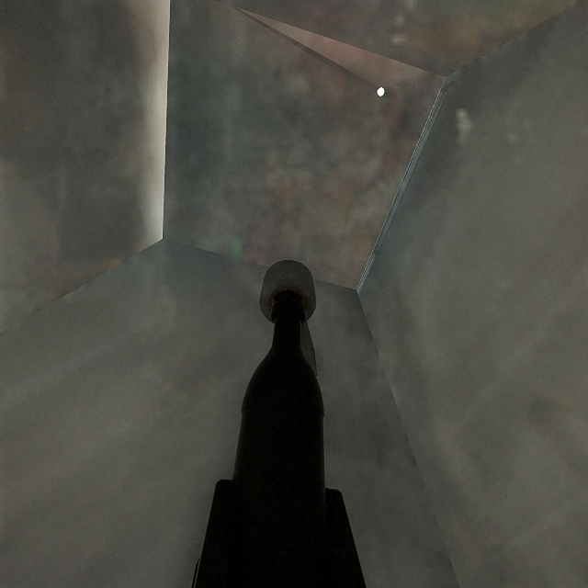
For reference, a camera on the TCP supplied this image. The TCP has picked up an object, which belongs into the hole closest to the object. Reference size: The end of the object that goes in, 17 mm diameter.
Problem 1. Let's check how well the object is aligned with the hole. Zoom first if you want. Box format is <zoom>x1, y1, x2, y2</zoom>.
<zoom>140, 210, 390, 460</zoom>
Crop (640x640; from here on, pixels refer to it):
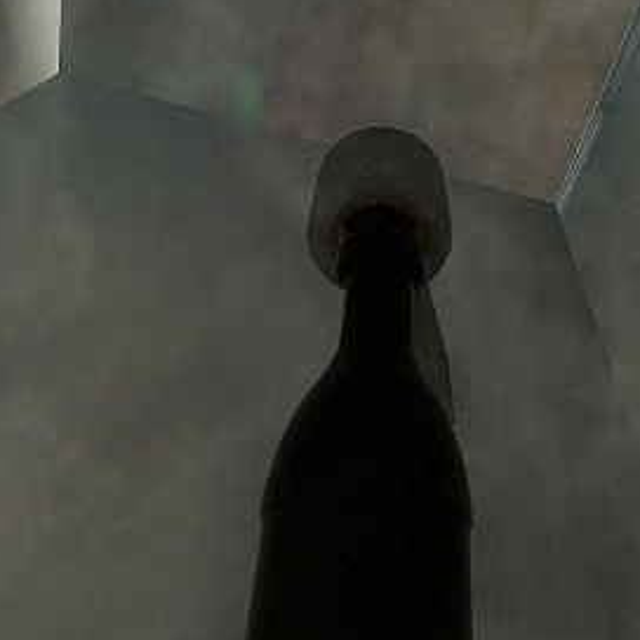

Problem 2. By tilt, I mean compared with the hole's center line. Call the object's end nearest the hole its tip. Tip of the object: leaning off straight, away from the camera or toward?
Toward

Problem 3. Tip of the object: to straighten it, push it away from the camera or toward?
Away

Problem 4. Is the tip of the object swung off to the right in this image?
Yes.

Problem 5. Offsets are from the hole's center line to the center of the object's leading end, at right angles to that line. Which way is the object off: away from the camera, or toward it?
toward

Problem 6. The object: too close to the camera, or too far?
Too close
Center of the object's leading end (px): [381, 251]
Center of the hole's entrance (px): [379, 239]
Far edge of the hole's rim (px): [379, 274]
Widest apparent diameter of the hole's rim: 82 px
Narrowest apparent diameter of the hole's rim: 70 px
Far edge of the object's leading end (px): [381, 275]
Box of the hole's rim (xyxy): [339, 203, 420, 273]
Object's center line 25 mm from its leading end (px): [374, 369]
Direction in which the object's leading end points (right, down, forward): [0.03, -0.78, 0.62]
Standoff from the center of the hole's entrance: 15.5 mm
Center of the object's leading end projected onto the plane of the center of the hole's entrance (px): [382, 213]
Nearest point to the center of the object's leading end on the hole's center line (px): [378, 279]
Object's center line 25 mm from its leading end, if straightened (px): [380, 331]
